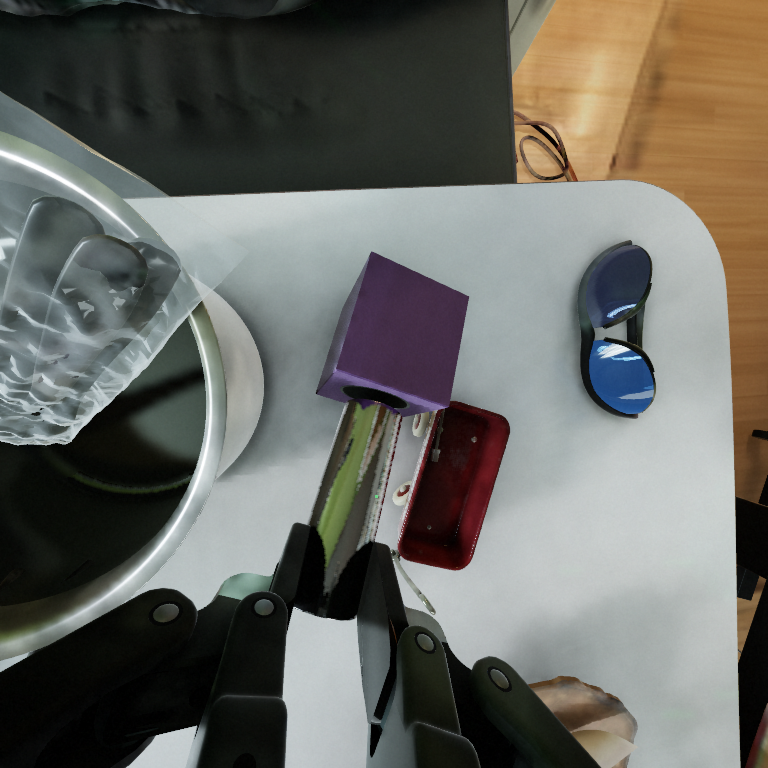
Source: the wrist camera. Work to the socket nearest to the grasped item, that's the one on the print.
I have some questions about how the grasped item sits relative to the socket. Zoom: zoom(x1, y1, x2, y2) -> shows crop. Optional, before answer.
zoom(120, 300, 490, 670)
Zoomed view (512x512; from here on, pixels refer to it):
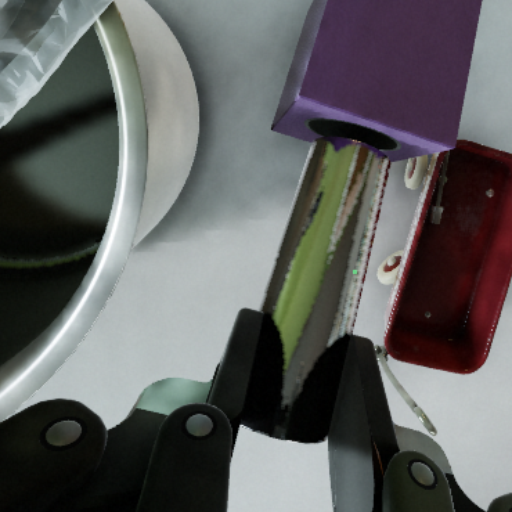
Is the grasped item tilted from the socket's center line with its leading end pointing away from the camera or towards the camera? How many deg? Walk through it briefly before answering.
If it were straight, the grasped item would be seen about 80° from end-on
It's seen about 70° from end-on
Its back end leans 80 - 70 = 10° towards the camera, so its leading end points away from the camera
Answer: away, 10 deg
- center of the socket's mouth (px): (352, 135)
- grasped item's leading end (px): (351, 154)
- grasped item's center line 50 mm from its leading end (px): (308, 310)
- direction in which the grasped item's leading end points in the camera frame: [0.24, -0.87, 0.43]
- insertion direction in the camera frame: [0.23, -0.93, 0.28]
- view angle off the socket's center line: 77 deg
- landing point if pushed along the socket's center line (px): (355, 136)
